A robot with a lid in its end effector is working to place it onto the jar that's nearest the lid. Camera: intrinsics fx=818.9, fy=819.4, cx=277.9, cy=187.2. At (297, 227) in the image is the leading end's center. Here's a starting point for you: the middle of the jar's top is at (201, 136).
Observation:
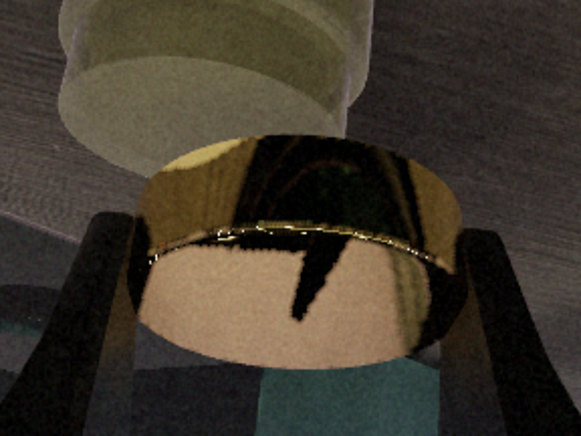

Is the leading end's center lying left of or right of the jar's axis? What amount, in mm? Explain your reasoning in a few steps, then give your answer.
Leading end at (297, 227), jar at (201, 136)
Gap along the axis ≈ 11.2 mm
Pushed straight on, it lands at (304, 168)
Its miss has a component of 105.9 px right
Scale that way ≈ 5.79 px/mm
Offset = 105.9 / 5.79 = 18.3 mm
=> 18.3 mm right
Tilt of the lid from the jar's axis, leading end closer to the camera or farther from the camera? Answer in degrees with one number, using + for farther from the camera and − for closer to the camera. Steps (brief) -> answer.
If it were straight, the lid would be seen about 70° from end-on
It's seen about 61° from end-on
Its tail end leans 70 - 61 = 9° closer to the camera, so its leading end points farther from the camera
=> 9
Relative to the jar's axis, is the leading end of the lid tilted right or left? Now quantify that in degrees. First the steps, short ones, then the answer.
Leading end at (297, 227)
10 mm back along its center line: (296, 280)
If it were straight, that would be at (291, 283)
The difference has a component of 3.3 px right
At about 6.0 px/mm, that's 3.3 / 6.0 = 0.5 mm
Its tail end leans asin(0.5 / 10) = 3° that way, so its leading end points left
=> 3° left
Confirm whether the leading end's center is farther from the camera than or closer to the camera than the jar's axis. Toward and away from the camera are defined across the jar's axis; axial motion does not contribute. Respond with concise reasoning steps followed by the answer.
Leading end at (297, 227), jar at (201, 136)
Gap along the axis ≈ 11.2 mm
Pushed straight on, it lands at (304, 168)
Its miss has a component of 18.6 px farther from the camera
Scale that way ≈ 2.46 px/mm
Offset = 18.6 / 2.46 = 7.6 mm
=> Farther
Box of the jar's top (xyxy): [57, 59, 344, 192]
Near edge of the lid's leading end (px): (319, 134)
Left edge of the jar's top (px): (58, 116)
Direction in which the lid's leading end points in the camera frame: [0.04, -0.85, 0.53]
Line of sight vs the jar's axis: 64°
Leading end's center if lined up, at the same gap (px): (191, 197)
